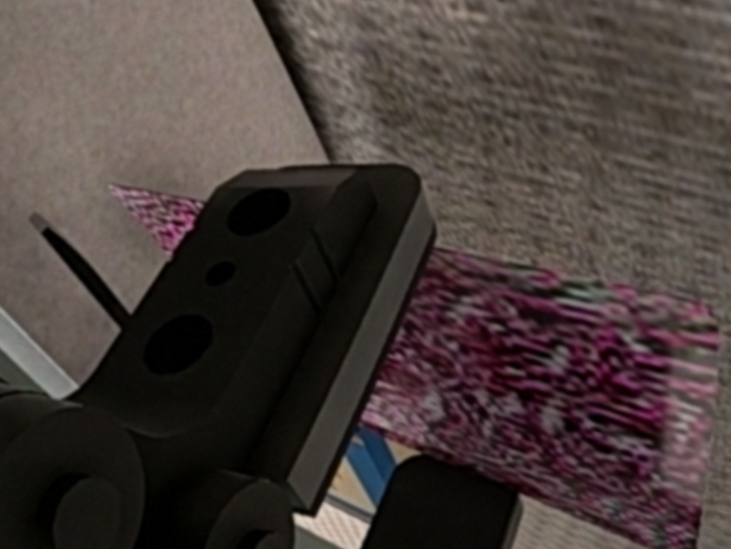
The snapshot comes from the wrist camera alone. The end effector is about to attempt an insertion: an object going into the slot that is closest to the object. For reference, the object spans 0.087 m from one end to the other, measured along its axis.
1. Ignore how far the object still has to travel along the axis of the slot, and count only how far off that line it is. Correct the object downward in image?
Yes
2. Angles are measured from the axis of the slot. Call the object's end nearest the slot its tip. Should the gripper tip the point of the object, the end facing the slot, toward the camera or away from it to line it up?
Toward the camera
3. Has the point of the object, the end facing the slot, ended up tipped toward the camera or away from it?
Away from it
